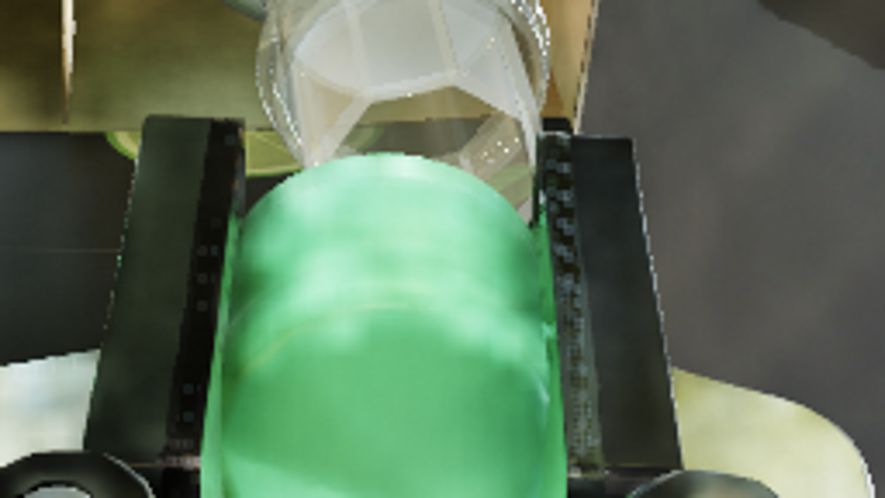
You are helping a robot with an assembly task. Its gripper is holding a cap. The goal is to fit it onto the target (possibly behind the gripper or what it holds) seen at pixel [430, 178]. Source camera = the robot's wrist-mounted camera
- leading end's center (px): [383, 290]
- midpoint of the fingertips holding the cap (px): [387, 224]
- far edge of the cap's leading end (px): [409, 417]
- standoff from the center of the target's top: 9 mm
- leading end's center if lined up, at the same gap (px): [444, 242]
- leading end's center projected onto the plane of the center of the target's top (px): [371, 224]
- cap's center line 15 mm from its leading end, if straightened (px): [405, 418]
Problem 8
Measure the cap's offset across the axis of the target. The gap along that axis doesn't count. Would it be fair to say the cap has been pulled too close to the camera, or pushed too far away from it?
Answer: pushed
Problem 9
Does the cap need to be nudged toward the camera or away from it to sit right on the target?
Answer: Toward it
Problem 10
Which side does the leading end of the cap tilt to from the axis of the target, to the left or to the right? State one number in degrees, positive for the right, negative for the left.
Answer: 6
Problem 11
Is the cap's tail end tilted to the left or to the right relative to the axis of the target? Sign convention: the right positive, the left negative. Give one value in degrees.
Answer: -6
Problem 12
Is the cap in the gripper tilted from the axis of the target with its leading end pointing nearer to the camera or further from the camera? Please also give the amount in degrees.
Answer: further, 2°
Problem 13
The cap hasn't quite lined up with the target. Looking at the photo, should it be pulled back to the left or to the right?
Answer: It should be pulled back to the right.
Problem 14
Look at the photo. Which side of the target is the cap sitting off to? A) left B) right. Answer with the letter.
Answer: A
